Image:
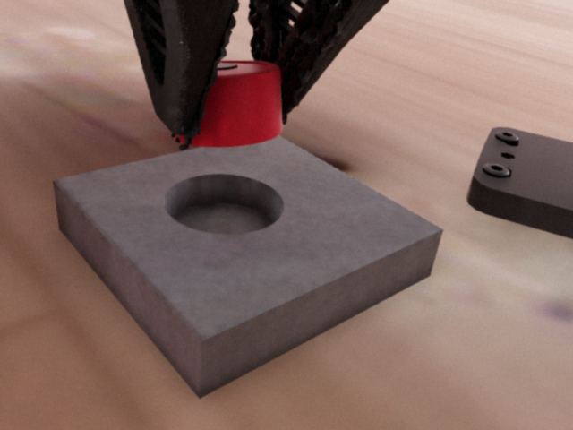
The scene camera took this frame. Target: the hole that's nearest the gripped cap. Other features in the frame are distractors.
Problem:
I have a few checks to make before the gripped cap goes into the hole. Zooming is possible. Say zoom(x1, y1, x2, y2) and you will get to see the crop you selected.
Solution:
zoom(130, 30, 380, 280)
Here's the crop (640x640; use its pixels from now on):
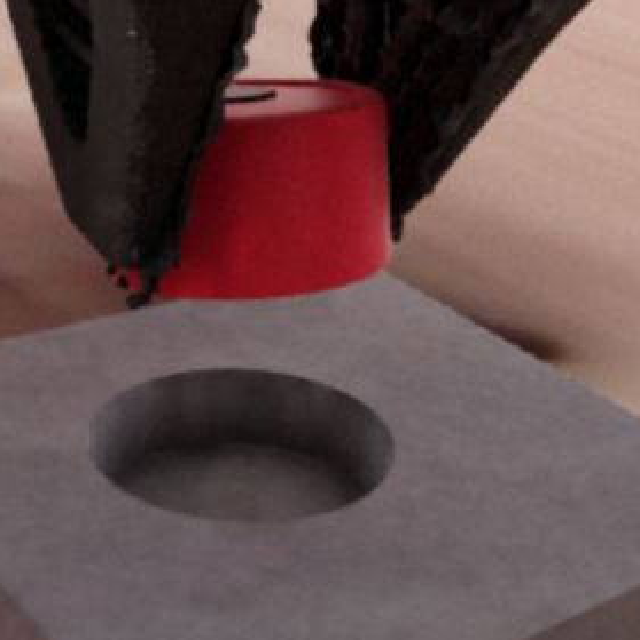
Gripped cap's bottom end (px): (253, 263)
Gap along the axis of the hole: 2.31 cm
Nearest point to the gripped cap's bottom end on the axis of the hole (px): (251, 265)
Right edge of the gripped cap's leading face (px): (390, 257)
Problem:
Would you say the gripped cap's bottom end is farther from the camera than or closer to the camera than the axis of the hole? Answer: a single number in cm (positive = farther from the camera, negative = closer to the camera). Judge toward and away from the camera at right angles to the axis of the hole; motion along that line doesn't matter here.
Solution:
+0.06
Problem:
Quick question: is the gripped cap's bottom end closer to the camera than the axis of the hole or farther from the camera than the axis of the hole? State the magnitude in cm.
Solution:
0.06 cm farther
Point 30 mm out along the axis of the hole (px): (254, 208)
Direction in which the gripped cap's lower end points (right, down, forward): [0.03, 0.92, 0.39]
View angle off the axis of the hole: 60°
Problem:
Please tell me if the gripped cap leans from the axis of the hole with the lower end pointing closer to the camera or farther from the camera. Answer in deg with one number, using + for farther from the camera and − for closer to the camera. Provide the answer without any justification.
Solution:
-8
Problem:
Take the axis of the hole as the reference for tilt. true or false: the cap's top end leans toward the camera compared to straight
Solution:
false
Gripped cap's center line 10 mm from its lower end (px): (246, 177)
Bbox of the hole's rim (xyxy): [86, 368, 395, 521]
